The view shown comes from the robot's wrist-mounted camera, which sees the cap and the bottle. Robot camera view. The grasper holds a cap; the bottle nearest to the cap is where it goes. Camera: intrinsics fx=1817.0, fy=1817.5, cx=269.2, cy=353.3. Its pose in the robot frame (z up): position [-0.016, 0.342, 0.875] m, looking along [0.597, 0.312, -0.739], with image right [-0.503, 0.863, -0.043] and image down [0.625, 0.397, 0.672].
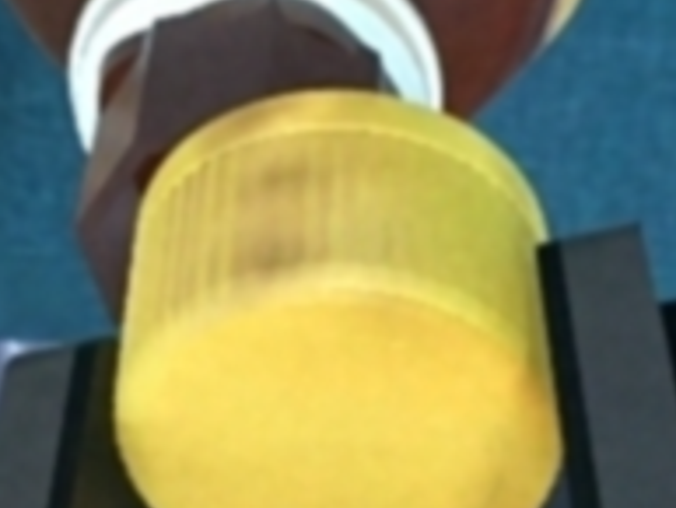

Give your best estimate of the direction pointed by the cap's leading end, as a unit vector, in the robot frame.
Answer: [0.00, 0.00, -1.00]
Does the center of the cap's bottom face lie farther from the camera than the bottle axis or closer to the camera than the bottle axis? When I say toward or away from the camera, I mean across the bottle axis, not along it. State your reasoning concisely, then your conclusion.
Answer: Leading end at (337,263), bottle at (240,252)
Gap along the axis ≈ 3.2 mm
Pushed straight on, it lands at (337,235)
Its miss has a component of 22.8 px closer to the camera
Scale that way ≈ 10.72 px/mm
Offset = 22.8 / 10.72 = 2.1 mm
So: closer
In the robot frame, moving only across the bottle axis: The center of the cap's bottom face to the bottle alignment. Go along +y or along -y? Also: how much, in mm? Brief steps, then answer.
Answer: Move right ≈ -7.0 mm, along [-0.47, 0.88, 0.00]
Move farther from the camera ≈ 2.1 mm, along [0.88, 0.47, 0.00]
y: -7.0 × 0.88 + 2.1 × 0.47 = -5.2 mm
So: -y, 5.2 mm
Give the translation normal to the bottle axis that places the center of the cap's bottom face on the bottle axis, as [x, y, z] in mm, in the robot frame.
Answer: [5.2, -5.2, 0.0]
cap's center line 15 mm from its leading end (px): (333,410)
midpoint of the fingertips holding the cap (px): (356,451)
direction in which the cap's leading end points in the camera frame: [0.04, -0.68, 0.74]
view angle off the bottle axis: 39°
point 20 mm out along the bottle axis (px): (223,446)
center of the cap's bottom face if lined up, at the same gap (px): (238,280)
